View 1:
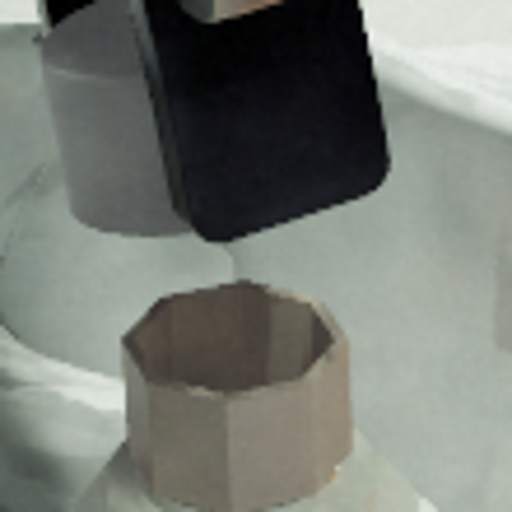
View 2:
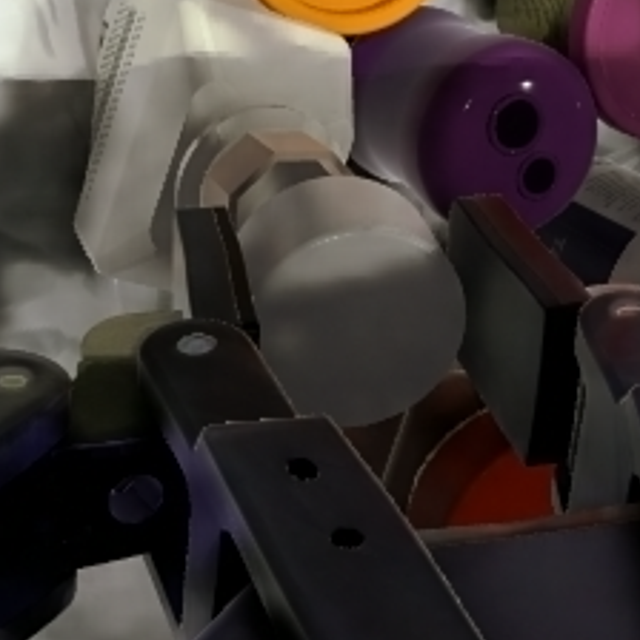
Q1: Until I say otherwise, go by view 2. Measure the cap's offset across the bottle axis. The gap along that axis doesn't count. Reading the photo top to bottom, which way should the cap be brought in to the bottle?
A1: Toward the top
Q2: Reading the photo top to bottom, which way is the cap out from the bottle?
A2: Toward the bottom
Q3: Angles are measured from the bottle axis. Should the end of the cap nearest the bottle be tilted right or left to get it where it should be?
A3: left
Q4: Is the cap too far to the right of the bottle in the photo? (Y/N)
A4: N
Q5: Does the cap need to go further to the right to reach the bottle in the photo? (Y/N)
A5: Y
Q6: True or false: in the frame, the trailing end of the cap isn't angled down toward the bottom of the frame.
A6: False
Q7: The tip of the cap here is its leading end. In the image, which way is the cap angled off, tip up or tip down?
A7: Tip up
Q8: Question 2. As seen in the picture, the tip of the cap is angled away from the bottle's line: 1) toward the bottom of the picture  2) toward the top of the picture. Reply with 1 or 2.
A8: 2
